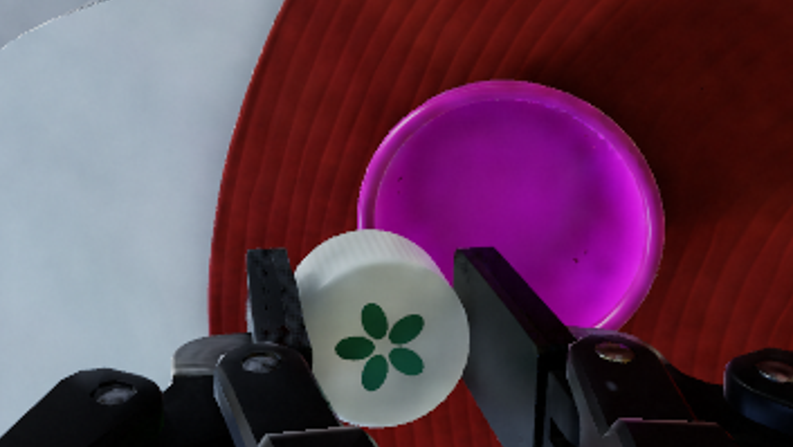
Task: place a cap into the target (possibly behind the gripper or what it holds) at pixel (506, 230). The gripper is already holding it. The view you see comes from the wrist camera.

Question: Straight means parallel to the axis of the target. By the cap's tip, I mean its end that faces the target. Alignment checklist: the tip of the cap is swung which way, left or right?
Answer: left

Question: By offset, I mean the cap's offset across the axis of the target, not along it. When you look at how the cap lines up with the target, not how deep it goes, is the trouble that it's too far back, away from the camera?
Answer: Yes

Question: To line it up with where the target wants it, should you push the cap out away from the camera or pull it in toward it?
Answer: Pull in

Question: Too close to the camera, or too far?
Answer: Too far.

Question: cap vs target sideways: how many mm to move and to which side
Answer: 26 mm, right

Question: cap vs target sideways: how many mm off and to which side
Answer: 26 mm, left

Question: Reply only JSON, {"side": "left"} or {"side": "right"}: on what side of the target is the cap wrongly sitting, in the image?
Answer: {"side": "left"}
